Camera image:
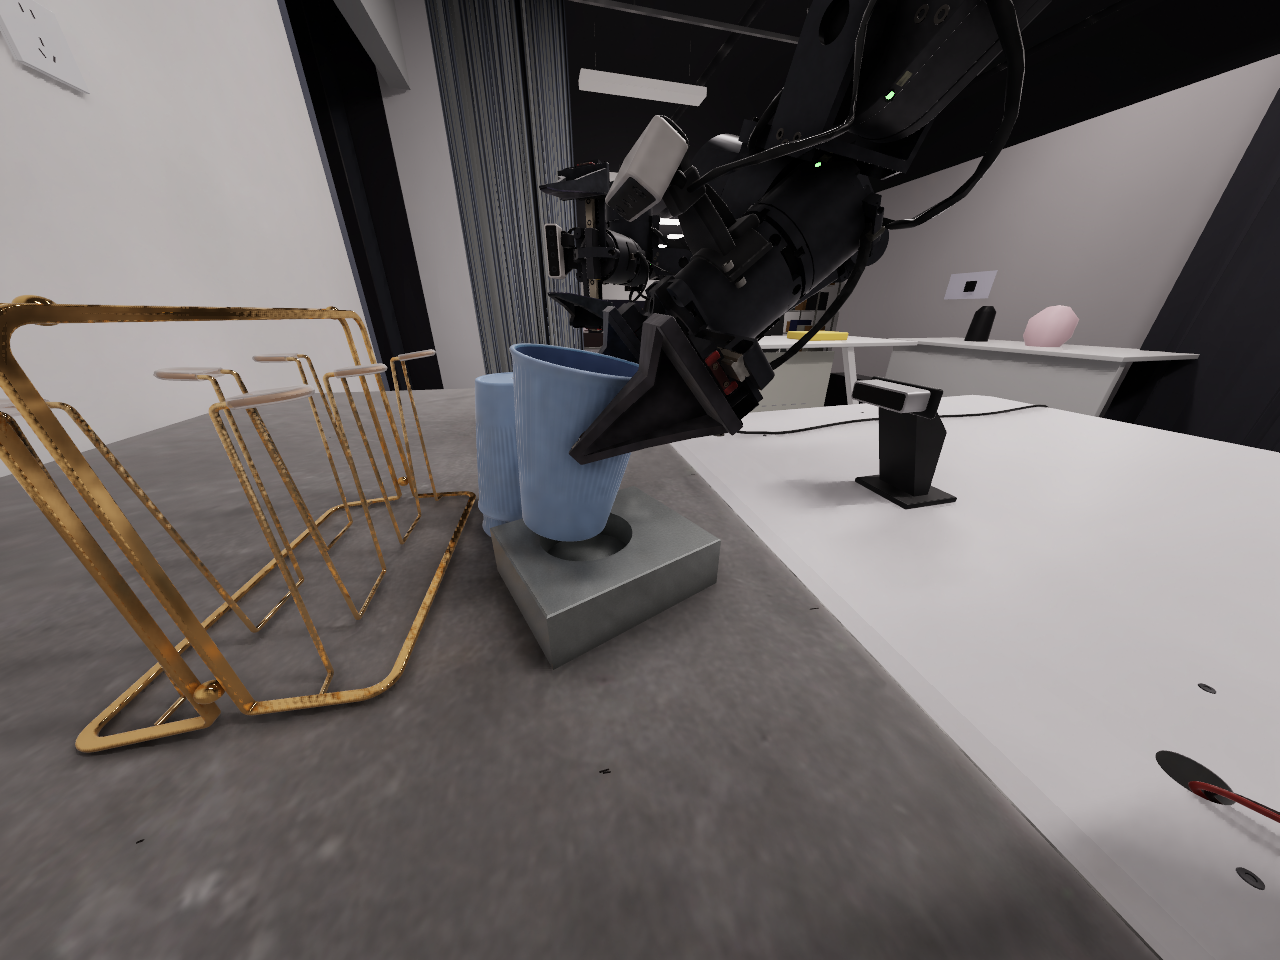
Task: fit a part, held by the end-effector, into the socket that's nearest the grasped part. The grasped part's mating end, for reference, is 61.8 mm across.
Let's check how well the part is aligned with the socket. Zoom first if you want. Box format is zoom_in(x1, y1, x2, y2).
zoom_in(400, 300, 710, 610)
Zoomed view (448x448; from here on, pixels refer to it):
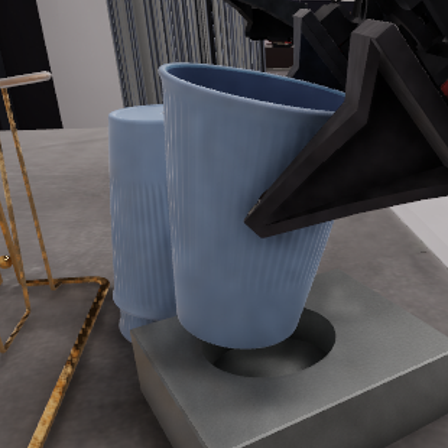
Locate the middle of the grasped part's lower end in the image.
(238, 316)
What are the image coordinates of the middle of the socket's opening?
(269, 337)
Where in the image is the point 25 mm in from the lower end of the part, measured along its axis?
(244, 269)
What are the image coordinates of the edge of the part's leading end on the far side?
(238, 287)
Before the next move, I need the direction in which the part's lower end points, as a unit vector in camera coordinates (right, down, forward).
[-0.19, 0.89, 0.40]
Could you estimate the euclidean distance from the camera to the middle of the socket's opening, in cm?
26.0 cm
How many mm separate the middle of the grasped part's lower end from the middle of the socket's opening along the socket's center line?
7.9 mm
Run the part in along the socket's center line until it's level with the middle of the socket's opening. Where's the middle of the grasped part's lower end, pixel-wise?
(239, 330)
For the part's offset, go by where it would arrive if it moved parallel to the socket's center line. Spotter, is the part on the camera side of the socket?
No
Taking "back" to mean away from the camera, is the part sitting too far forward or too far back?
too far back
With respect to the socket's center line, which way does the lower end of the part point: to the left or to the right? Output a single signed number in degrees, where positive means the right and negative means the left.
-11
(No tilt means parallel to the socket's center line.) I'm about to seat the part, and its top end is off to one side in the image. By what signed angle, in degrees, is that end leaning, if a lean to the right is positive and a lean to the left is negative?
11°
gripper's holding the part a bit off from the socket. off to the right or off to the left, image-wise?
to the left
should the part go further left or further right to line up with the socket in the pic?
further right
